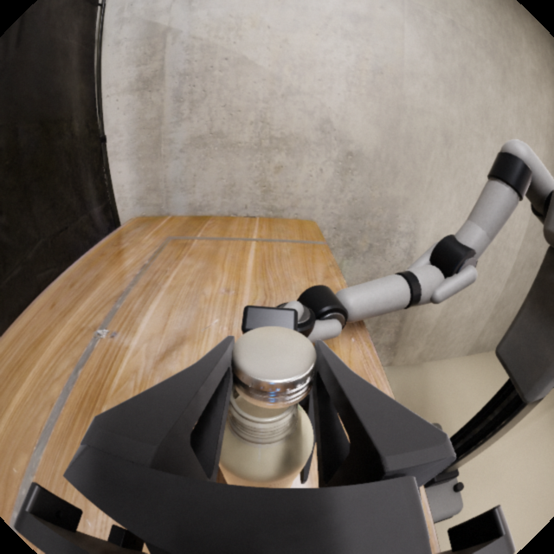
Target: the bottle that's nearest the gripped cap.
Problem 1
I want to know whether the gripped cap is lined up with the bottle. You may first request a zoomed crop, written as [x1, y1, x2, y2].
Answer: [210, 320, 340, 450]
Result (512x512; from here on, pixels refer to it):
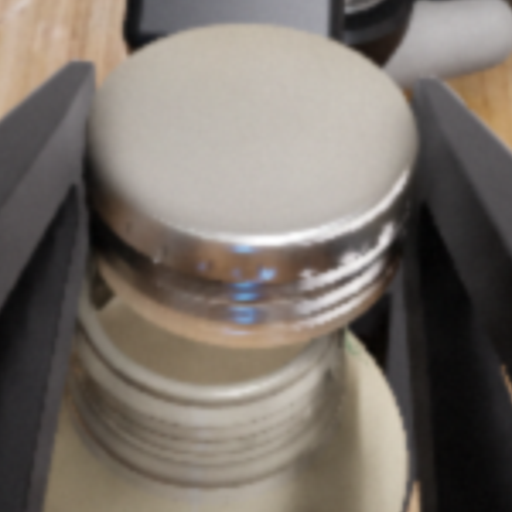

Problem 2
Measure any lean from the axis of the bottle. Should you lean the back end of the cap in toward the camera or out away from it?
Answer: toward

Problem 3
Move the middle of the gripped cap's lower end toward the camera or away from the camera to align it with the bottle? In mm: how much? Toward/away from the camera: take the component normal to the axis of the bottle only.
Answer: Toward, 6.2 mm
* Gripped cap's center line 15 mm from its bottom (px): (251, 131)
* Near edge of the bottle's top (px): (199, 399)
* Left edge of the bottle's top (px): (72, 266)
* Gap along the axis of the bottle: 4.7 mm
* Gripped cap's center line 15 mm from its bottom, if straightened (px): (254, 140)
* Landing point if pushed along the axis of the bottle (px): (244, 241)
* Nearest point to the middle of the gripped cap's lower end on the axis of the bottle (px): (210, 258)
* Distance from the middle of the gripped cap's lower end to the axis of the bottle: 7.3 mm
